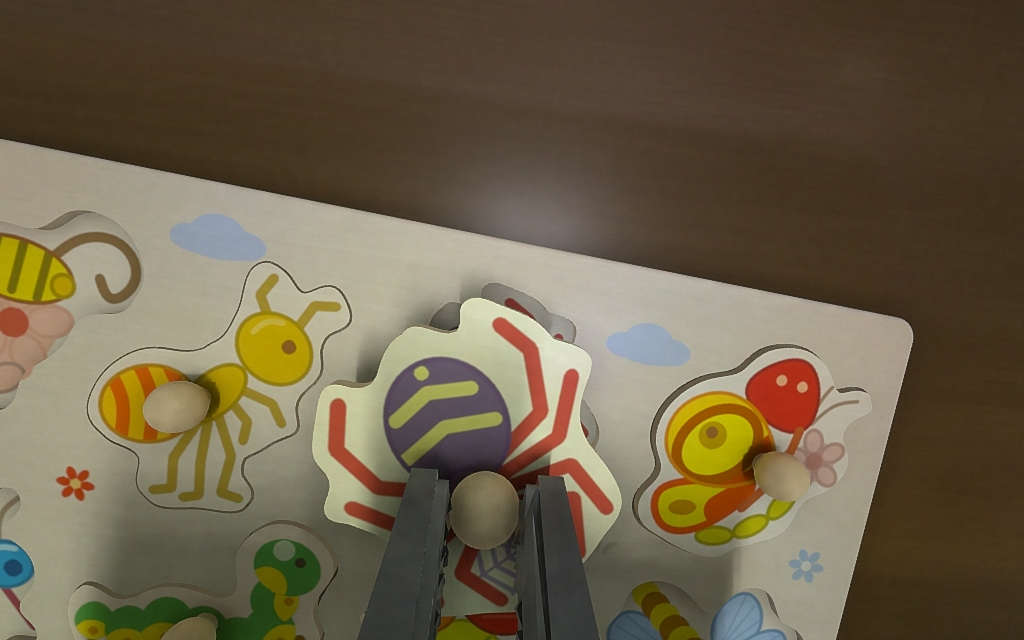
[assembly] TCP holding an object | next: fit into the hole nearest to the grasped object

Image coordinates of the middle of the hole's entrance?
[494, 405]

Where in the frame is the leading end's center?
[477, 459]

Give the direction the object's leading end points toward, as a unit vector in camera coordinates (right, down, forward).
[-0.07, -0.13, 0.99]

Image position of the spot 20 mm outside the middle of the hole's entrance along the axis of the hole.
[494, 431]

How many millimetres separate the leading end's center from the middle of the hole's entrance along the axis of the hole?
29.8 mm

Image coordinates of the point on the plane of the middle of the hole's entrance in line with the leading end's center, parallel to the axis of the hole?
[481, 414]

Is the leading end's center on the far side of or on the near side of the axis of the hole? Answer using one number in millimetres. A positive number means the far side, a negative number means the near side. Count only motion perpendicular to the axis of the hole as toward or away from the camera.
2.4

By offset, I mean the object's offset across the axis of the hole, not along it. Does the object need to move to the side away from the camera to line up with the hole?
No

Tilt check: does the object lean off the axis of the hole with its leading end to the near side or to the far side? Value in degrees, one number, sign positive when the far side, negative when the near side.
-3

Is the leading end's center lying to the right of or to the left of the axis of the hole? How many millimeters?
3.5 mm left

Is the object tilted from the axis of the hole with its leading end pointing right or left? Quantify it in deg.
1 degree left
